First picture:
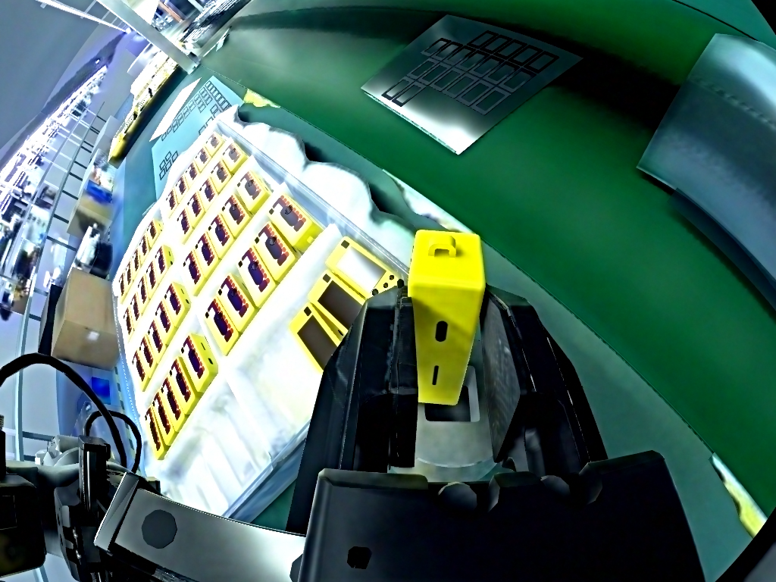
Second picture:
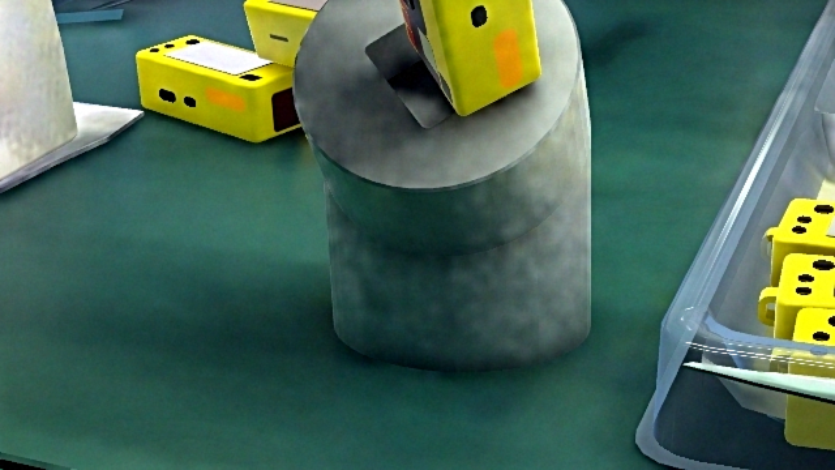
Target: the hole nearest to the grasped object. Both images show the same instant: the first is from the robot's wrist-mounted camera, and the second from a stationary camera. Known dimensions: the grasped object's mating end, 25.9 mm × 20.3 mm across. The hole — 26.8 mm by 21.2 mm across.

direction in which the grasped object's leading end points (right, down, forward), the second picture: [0.15, 0.48, 0.87]
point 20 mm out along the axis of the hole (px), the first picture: [459, 362]

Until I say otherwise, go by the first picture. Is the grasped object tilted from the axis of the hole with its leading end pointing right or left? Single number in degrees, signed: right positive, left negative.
1

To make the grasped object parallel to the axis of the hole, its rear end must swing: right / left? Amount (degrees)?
right, 1°

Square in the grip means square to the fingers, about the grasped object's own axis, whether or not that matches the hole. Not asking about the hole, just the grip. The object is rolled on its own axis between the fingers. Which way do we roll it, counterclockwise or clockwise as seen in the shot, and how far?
Counterclockwise, 5°

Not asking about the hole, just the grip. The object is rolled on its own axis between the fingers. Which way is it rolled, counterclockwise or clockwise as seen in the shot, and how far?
Clockwise, 5°
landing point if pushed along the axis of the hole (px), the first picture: [433, 380]

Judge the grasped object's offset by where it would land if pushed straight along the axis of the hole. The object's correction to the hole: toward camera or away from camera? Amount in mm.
Toward camera, 3.8 mm.

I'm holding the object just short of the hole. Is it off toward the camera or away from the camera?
It's off away from the camera.
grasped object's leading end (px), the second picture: [474, 59]

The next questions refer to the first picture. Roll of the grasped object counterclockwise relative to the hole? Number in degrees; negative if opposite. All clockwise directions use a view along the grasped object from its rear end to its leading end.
-5
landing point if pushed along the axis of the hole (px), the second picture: [475, 62]
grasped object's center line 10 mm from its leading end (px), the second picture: [469, 31]
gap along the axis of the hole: 1.4 mm
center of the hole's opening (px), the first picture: [451, 391]
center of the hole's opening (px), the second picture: [434, 63]
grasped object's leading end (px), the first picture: [433, 378]

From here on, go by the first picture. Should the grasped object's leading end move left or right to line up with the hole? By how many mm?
right, 8.3 mm

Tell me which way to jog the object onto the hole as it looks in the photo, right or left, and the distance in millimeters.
Right, 8.3 millimeters
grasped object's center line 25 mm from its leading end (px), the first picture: [438, 337]
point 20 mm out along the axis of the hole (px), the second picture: [418, 9]
